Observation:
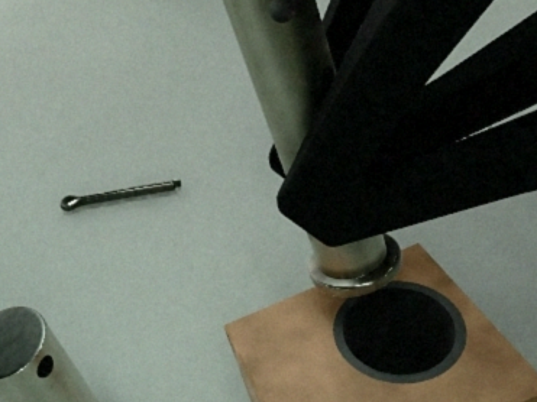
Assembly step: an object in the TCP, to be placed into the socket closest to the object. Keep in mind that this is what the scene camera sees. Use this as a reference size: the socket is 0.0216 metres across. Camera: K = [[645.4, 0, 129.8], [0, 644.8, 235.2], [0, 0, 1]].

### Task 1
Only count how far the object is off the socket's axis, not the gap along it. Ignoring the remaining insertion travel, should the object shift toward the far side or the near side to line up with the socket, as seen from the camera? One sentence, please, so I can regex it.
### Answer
It should shift toward the near side.
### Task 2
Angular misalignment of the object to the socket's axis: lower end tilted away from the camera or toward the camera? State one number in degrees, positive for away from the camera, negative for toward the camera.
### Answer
-9
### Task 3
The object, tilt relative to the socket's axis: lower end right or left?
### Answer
Right
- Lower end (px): (355, 266)
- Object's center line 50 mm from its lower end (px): (283, 45)
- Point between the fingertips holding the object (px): (295, 203)
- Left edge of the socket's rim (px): (342, 330)
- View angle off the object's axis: 49°
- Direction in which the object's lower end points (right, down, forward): [0.41, 0.76, 0.51]
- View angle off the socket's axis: 35°
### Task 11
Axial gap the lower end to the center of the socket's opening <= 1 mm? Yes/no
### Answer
No
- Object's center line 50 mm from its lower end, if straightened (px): (331, 57)
